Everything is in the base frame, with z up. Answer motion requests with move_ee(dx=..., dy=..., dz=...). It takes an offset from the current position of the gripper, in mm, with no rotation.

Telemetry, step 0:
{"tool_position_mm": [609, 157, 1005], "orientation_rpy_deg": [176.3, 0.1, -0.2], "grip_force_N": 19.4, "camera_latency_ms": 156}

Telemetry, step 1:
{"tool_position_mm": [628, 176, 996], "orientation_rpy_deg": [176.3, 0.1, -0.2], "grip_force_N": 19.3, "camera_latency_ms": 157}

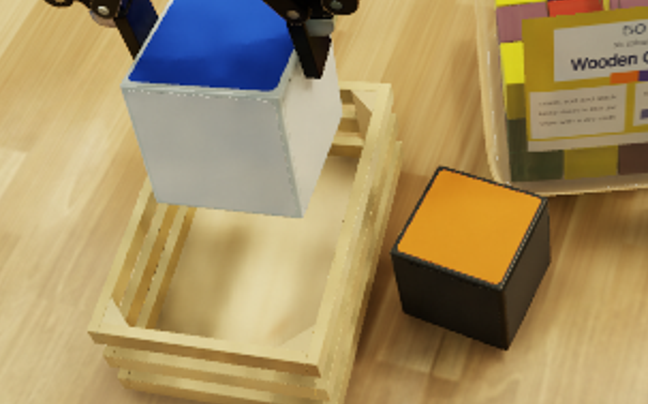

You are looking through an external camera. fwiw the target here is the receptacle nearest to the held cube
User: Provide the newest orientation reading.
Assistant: [176.3, 0.1, -0.2]
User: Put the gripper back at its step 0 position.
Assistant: move_ee(dx=-19, dy=-19, dz=9)
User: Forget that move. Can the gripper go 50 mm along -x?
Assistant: move_ee(dx=-50, dy=0, dz=0)
